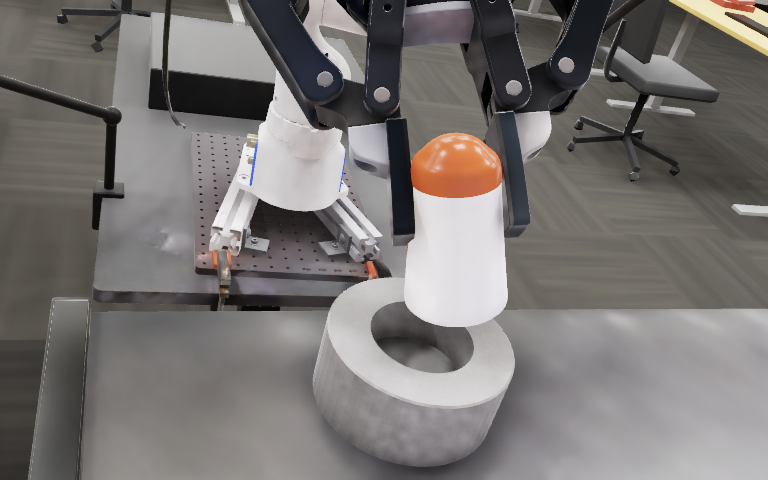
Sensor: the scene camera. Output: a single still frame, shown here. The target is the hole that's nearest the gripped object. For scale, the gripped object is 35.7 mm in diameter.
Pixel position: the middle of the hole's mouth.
(422, 335)
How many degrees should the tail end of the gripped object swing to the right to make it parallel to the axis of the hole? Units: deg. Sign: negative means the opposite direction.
16
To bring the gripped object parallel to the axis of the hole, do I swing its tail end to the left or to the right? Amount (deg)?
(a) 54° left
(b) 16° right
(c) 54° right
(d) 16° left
b
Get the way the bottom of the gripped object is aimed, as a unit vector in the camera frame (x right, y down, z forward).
[0.04, 0.88, 0.47]
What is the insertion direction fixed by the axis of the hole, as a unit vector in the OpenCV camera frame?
[-0.23, 0.82, 0.52]
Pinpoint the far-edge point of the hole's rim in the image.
(433, 306)
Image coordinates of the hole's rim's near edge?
(410, 368)
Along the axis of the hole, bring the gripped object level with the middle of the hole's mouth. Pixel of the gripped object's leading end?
(447, 322)
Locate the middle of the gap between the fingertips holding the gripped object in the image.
(457, 237)
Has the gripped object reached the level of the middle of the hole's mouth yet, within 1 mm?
No
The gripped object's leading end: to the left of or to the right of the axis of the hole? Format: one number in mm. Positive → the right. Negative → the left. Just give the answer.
6.7
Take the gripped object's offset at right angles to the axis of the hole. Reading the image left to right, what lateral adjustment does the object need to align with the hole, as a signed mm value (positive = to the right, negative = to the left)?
-6.7 mm
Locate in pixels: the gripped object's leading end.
(455, 300)
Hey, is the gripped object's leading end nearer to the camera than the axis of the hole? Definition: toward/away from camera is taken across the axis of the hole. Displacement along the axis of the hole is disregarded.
No
